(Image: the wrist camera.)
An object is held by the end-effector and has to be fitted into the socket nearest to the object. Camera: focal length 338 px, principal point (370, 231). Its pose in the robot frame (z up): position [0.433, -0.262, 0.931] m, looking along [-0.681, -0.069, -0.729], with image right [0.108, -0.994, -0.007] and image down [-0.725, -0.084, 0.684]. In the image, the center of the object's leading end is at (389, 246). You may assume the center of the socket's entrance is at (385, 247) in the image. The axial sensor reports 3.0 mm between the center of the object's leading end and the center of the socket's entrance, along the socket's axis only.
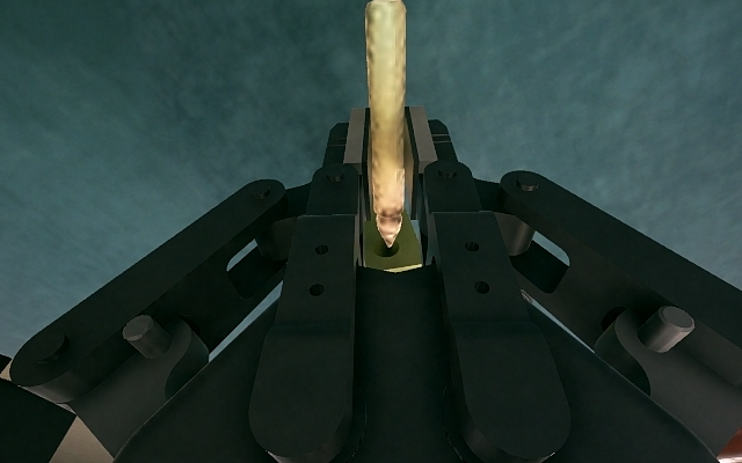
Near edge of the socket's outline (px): (385, 257)
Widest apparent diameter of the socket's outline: 27 px
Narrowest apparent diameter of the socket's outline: 20 px
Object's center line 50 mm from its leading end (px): (387, 136)
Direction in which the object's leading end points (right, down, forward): [0.04, 0.83, 0.55]
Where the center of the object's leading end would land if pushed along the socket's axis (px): (389, 250)
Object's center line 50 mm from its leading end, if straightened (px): (388, 146)
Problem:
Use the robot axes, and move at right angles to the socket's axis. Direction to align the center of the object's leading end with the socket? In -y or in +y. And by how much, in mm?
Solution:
+y, 1.6 mm
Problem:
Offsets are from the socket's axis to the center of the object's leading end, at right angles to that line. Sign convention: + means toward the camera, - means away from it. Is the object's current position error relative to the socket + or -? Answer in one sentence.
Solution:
The error is +.
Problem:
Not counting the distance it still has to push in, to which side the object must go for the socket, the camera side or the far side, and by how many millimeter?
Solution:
To the far side, 2.3 mm.
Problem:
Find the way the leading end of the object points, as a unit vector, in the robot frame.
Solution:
[-0.97, -0.15, 0.17]
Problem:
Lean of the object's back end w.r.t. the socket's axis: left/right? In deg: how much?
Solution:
0°
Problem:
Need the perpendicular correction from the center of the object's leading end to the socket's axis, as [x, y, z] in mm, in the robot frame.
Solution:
[-0.2, 1.6, -2.3]
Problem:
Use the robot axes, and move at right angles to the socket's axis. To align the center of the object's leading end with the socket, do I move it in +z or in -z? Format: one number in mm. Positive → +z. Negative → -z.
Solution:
-2.3
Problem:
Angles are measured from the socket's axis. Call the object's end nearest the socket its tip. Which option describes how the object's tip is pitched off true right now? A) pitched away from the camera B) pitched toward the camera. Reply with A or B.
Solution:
B
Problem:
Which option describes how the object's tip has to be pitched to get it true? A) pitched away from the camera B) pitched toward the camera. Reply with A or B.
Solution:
A
